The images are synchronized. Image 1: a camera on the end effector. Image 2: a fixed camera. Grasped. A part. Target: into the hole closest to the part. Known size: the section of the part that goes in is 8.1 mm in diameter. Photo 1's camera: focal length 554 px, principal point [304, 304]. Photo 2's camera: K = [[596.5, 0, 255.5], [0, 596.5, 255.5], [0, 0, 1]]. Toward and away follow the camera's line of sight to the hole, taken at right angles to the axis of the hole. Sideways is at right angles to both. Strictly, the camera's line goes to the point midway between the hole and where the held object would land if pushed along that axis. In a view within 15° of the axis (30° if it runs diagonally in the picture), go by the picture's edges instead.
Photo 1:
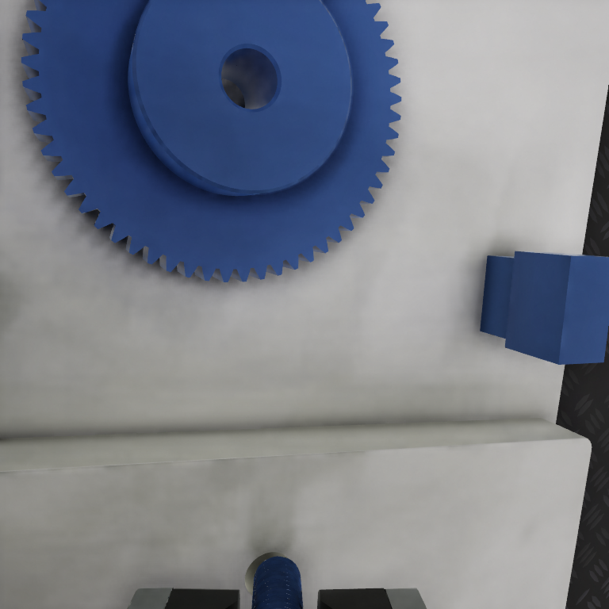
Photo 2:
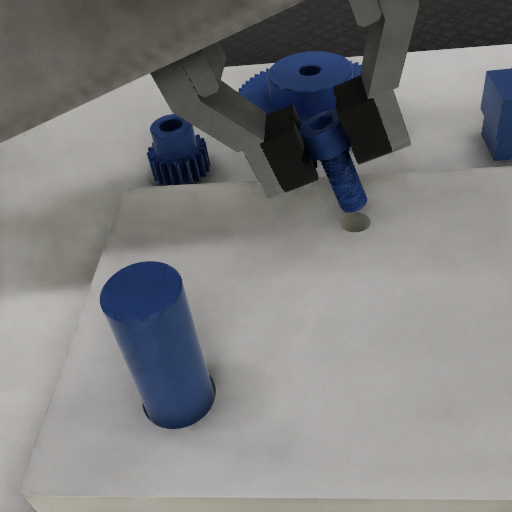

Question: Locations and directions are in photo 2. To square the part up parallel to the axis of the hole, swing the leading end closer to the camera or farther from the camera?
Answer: Farther
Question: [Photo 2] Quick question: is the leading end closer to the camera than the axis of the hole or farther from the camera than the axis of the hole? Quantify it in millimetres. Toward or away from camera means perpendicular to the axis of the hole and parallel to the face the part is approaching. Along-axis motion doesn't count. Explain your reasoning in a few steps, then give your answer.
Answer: Photo 2: leading end at [354, 203], hole at [355, 221]
Photo 1: leading end at [277, 577], hole at [268, 575]
Let g be the gap along the axis, d the offset away from photo 2's camera, and s the offset to the right in photo 2
s ≈ -0.2 mm
In photo 2 it looks 5.2 mm out along the axis: 0.76 g + 0.65 d = 5.2
In photo 1 it looks 1.0 mm out along the axis: 0.62 g - 0.67 d + 0.41 s = 1.0
Solving: g = 4.6 mm, d = 2.6 mm
Final answer: Farther, 2.6 mm
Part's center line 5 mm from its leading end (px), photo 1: [277, 593]
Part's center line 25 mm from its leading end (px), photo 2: [324, 131]
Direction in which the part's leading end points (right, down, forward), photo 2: [0.41, 0.73, 0.54]
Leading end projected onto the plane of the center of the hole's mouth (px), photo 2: [354, 216]
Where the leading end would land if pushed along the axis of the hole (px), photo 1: [269, 562]
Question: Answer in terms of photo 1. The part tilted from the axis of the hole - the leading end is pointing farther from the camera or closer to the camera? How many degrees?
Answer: Farther, 14 deg
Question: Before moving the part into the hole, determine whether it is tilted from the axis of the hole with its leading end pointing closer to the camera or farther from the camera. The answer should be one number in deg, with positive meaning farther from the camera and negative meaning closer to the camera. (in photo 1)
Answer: +14
